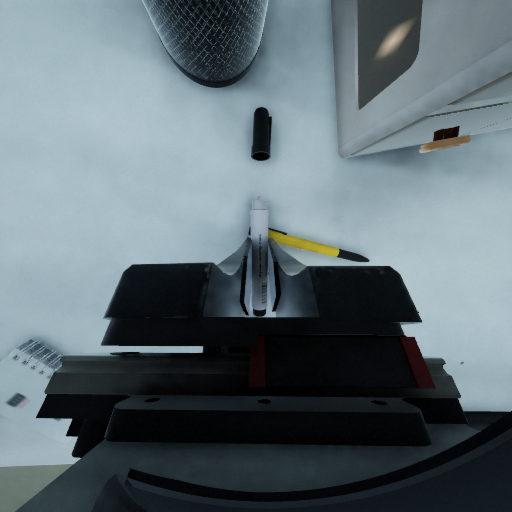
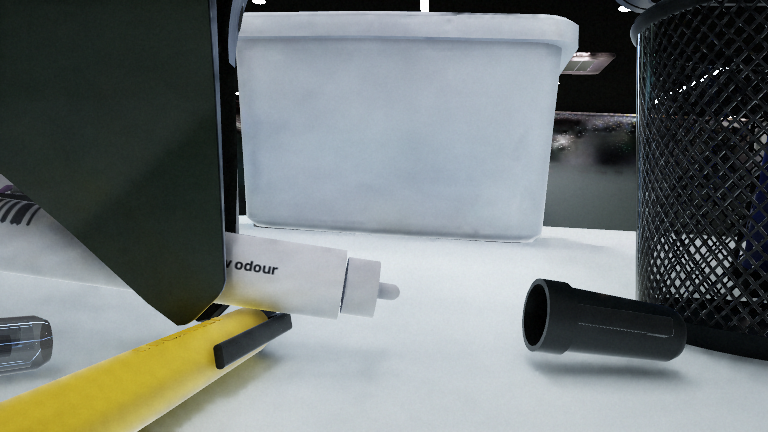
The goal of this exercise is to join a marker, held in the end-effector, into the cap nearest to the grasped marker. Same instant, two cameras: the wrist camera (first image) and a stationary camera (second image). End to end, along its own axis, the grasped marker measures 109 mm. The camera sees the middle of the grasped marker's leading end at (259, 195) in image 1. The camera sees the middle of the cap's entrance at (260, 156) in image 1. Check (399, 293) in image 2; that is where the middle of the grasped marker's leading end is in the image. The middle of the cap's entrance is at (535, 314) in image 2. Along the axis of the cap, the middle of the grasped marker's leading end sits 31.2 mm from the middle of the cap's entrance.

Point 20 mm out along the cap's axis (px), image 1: (260, 181)
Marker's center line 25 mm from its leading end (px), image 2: (287, 276)
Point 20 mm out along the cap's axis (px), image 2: (449, 301)
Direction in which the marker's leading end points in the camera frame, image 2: [0.98, 0.16, 0.10]
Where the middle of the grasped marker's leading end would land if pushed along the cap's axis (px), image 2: (534, 313)
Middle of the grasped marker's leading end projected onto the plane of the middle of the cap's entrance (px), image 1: (260, 156)
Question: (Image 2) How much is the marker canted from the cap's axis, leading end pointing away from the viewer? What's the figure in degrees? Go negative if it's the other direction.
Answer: 1
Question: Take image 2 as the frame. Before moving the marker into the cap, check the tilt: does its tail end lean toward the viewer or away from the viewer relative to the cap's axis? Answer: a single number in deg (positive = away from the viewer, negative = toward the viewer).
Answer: -1
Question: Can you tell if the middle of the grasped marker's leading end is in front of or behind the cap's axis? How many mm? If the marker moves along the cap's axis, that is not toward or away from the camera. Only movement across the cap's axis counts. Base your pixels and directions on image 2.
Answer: 1 mm behind
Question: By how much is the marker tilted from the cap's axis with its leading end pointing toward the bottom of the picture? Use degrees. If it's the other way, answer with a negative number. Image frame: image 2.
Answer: 0
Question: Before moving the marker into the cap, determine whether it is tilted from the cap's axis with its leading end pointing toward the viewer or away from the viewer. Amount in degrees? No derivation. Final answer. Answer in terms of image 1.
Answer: 0°
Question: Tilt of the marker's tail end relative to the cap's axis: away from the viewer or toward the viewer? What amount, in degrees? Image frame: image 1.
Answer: 0°
